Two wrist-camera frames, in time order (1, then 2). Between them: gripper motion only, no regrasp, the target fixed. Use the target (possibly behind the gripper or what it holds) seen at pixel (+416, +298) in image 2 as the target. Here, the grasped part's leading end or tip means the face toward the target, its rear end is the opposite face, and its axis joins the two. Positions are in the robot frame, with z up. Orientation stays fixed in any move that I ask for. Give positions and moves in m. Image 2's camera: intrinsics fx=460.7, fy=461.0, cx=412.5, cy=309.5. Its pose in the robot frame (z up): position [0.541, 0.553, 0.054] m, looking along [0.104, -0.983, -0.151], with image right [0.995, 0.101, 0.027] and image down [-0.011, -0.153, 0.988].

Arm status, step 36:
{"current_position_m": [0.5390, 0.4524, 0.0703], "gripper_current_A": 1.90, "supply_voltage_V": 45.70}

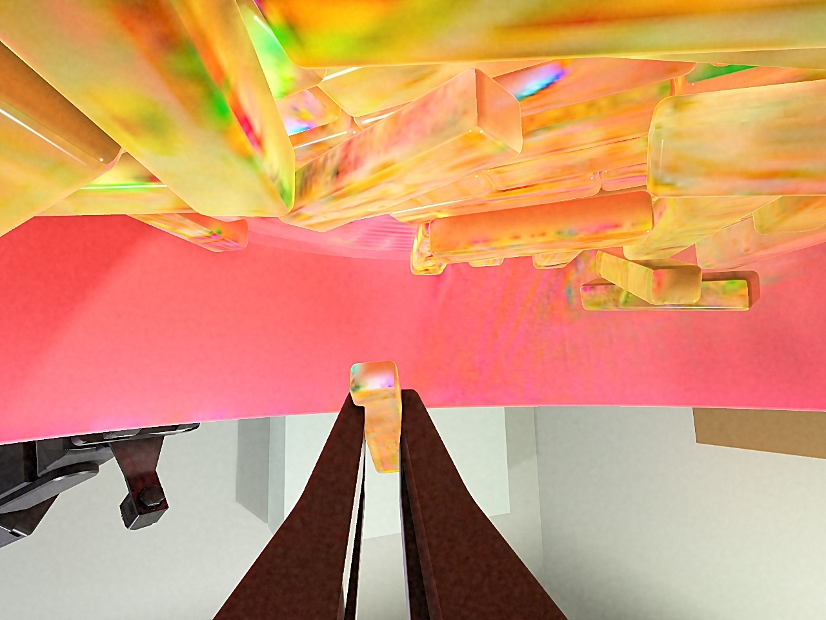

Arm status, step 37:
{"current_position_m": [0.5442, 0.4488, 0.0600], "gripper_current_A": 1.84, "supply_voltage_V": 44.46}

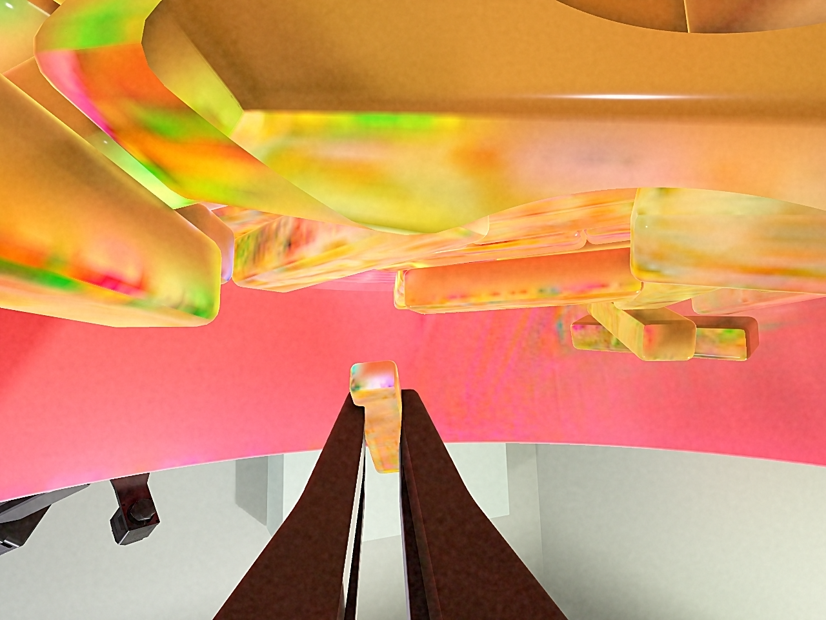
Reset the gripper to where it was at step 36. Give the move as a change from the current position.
[-0.0052, 0.0036, 0.0103]
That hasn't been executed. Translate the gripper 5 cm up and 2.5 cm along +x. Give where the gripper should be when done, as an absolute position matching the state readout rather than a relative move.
[0.5692, 0.4488, 0.1100]
